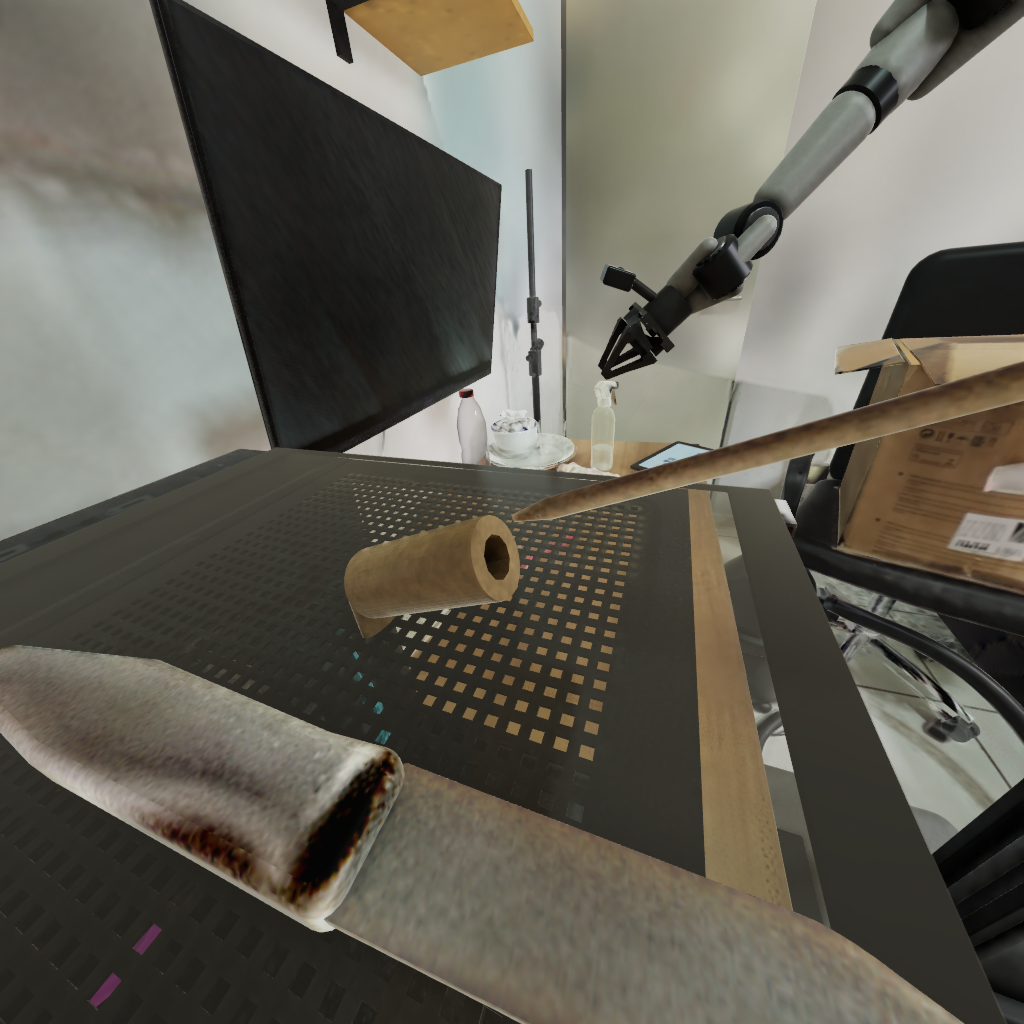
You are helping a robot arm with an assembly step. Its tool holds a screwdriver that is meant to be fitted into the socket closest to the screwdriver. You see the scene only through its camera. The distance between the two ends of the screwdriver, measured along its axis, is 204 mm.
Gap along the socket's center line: 9 mm
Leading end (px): [514, 517]
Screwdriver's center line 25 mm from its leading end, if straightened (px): [641, 484]
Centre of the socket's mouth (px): [497, 556]
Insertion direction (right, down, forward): [-0.84, 0.23, 0.49]
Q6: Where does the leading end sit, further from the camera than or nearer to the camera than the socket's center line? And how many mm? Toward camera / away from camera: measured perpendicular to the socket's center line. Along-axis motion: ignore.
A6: Nearer, 4 mm
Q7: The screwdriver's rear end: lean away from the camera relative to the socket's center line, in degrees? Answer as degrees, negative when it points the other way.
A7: -0.8
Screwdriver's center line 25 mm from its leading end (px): [640, 484]
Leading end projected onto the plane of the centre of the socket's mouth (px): [479, 526]
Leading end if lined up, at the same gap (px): [531, 550]
